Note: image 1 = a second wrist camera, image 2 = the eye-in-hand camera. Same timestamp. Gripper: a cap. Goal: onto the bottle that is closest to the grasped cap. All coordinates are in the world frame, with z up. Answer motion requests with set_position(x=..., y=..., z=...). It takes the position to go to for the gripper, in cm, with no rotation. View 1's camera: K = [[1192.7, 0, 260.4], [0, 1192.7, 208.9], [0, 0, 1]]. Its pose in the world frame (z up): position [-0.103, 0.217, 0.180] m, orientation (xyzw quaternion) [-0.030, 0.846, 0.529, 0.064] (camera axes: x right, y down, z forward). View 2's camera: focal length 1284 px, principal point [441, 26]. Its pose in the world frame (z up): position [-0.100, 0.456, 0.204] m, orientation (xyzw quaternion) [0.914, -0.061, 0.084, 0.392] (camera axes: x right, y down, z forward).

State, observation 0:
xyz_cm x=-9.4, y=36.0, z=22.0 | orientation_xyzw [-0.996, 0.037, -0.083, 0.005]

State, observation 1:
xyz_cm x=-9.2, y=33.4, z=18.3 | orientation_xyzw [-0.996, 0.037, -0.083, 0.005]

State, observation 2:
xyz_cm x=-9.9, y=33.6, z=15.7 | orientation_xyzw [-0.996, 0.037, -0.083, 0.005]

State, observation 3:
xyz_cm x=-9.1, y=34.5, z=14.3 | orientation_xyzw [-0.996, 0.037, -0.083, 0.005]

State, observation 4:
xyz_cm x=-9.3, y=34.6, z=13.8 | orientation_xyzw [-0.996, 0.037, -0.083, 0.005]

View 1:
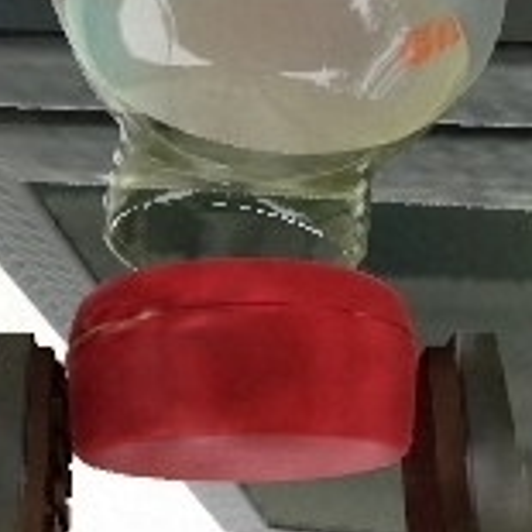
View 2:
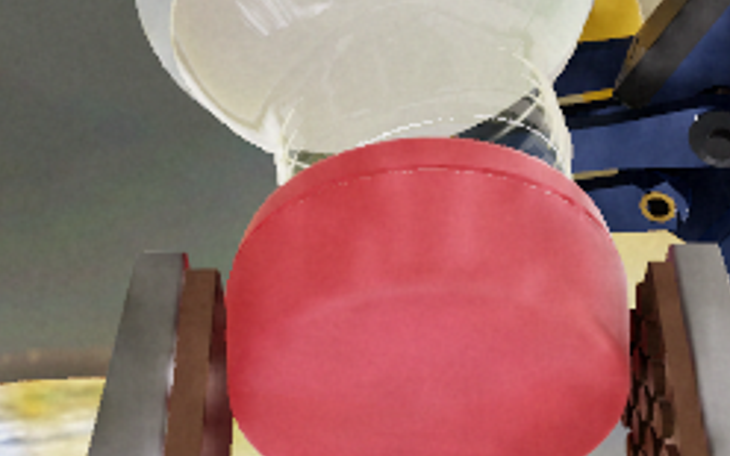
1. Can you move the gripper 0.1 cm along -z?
set_position(x=-9.3, y=34.6, z=13.7)

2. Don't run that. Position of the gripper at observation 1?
x=-9.2, y=33.4, z=18.3

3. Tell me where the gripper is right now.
x=-9.3, y=34.6, z=13.8

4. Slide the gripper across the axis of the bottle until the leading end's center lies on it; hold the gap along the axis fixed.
set_position(x=-9.1, y=34.6, z=13.8)

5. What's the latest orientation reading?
[-0.996, 0.037, -0.083, 0.005]
